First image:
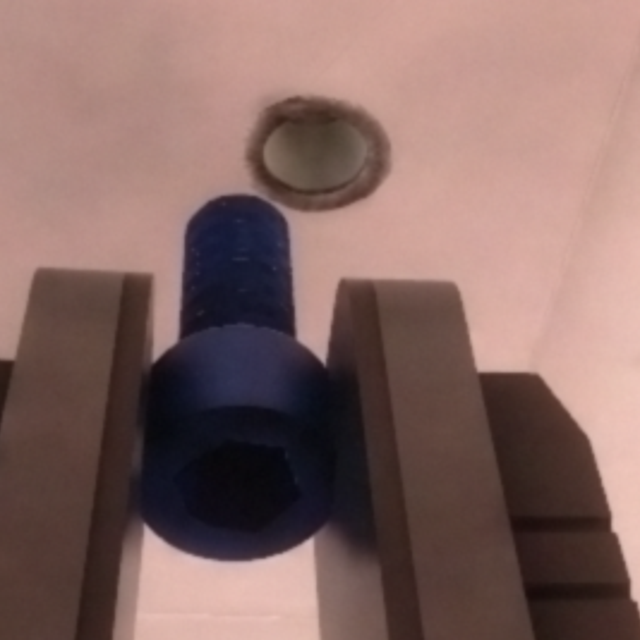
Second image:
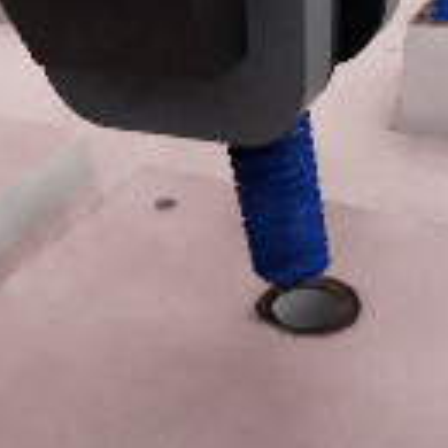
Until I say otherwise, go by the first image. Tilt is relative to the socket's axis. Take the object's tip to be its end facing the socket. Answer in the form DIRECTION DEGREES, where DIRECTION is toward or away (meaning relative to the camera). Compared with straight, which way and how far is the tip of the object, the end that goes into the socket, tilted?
away 10
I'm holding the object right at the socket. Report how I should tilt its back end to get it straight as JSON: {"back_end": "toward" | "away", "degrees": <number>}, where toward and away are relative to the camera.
{"back_end": "away", "degrees": 10}
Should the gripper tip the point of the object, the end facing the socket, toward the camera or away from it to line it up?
Toward the camera
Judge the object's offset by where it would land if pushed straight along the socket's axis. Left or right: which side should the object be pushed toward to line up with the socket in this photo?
right
